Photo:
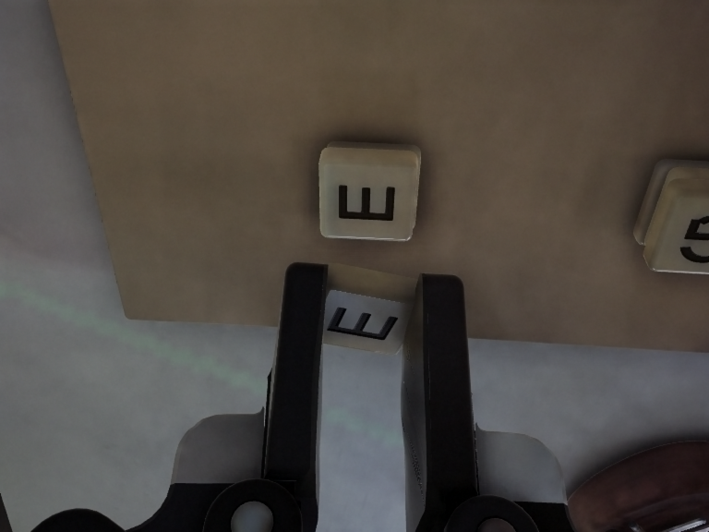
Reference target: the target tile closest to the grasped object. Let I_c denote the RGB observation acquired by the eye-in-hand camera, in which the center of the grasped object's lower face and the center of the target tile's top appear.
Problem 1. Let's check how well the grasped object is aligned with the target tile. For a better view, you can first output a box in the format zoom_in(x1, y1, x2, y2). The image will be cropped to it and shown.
zoom_in(200, 100, 550, 450)
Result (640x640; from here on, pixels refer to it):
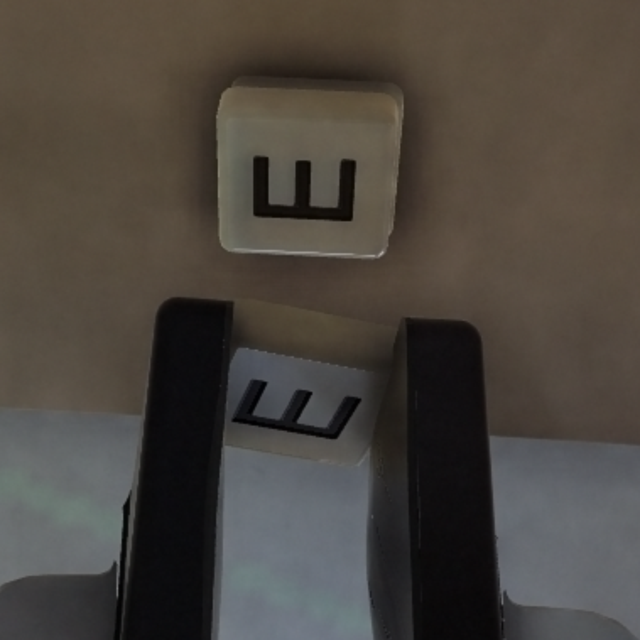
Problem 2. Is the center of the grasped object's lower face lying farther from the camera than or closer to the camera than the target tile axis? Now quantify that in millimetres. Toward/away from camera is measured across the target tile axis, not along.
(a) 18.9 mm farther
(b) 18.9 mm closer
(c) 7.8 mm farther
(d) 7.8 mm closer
c
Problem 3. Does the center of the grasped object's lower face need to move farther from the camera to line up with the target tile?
No
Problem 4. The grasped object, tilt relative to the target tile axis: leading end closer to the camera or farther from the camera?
Closer
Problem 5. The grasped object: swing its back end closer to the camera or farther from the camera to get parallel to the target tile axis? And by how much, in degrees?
13.7° closer
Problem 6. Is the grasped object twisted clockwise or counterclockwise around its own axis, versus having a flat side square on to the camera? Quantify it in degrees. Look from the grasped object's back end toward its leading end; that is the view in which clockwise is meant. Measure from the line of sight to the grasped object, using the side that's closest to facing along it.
16.3° clockwise
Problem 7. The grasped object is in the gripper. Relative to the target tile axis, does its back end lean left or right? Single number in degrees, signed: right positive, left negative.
+3.0
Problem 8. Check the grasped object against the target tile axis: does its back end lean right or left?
Right
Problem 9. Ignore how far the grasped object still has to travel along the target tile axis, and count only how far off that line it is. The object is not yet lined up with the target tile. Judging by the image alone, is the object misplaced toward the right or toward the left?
Toward the right
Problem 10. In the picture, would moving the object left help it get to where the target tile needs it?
Yes
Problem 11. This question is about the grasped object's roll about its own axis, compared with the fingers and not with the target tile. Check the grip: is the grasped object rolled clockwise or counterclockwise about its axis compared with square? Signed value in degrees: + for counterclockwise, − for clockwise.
-11.9
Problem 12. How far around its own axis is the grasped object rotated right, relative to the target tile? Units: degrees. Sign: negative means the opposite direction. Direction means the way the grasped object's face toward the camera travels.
+16.1
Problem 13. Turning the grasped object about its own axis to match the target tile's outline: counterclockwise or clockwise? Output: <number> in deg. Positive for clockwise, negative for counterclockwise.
-16.1
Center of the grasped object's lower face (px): (300, 367)
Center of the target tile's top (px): (304, 189)
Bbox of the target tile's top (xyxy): [214, 107, 399, 264]
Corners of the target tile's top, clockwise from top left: (214, 107), (399, 115), (387, 264), (217, 255)
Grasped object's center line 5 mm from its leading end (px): (299, 409)
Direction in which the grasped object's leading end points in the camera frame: [0.03, -0.79, 0.61]
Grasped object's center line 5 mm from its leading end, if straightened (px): (297, 401)
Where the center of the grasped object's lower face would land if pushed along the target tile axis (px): (310, 247)
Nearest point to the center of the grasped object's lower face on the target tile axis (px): (293, 306)
